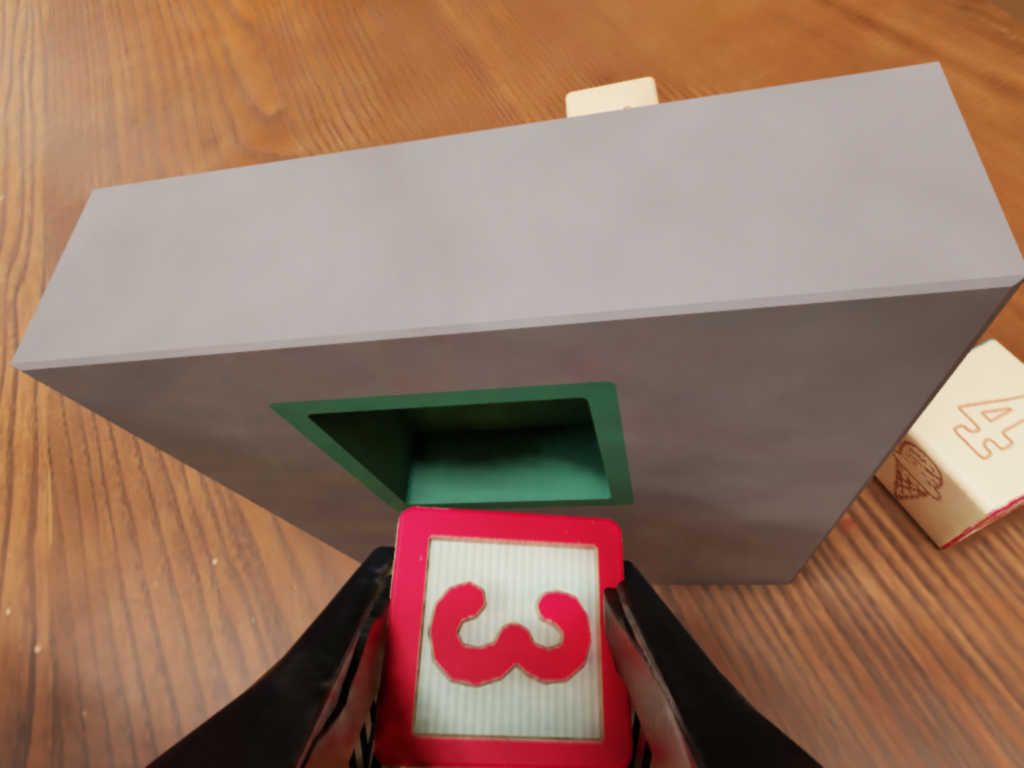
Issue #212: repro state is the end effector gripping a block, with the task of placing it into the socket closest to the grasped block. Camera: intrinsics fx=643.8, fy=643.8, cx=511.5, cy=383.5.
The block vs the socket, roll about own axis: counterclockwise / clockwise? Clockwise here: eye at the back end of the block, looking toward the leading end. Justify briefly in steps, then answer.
Across its leading end, its midline runs from (404, 533) to (594, 544)
Matched to the socket, that would run from (410, 541) to (597, 536)
So it's rolled about 19° clockwise
Answer: clockwise
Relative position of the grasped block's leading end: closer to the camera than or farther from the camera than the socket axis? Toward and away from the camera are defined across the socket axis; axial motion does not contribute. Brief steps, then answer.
Leading end at (500, 539), socket at (478, 462)
Gap along the axis ≈ 8.0 mm
Pushed straight in, it lands at (503, 489)
Its miss has a component of 25.6 px farther from the camera
Scale that way ≈ 2.29 px/mm
Offset = 25.6 / 2.29 = 11.2 mm
Answer: farther
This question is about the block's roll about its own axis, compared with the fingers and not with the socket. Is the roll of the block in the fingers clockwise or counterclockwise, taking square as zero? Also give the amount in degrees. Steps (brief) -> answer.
Across its leading end, its midline runs from (404, 533) to (594, 544)
Square in the fingers, that would run from (405, 536) to (596, 542)
So it's rolled about 6° clockwise
Answer: 6 degrees clockwise
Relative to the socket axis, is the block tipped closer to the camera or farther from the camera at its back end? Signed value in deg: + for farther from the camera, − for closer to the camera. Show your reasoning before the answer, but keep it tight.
If it were straight, the block would be seen about 75° from end-on
It's seen about 76° from end-on
Its back end leans 76 - 75 = 1° farther from the camera, so its leading end points closer to the camera
Answer: +1
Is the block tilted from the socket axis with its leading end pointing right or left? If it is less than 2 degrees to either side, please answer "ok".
ok
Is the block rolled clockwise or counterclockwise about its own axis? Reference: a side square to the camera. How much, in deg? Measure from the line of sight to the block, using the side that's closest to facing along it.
6 degrees clockwise
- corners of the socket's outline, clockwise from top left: (305, 414), (587, 397), (612, 498), (406, 504)
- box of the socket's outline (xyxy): [305, 397, 612, 504]
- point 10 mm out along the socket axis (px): (473, 530)
